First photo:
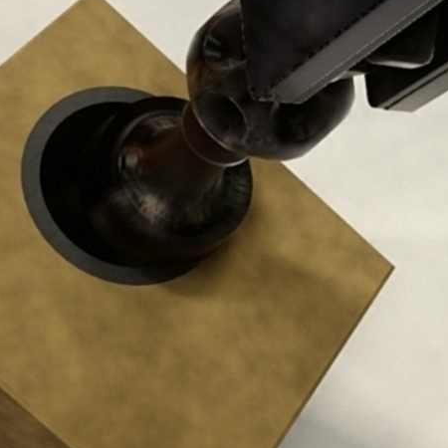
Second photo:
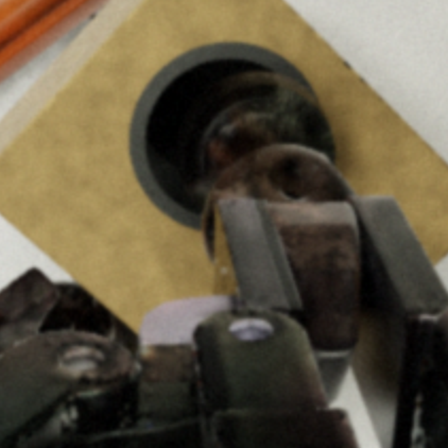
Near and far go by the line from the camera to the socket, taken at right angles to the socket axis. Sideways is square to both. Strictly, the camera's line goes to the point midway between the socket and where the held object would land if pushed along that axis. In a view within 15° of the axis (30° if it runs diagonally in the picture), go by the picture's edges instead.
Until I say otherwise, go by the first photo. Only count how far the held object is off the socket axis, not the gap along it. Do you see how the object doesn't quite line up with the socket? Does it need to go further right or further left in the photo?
It needs to go further left.
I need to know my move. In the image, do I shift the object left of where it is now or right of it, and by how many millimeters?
Left of it, 4.6 mm
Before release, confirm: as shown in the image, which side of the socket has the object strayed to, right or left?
Right
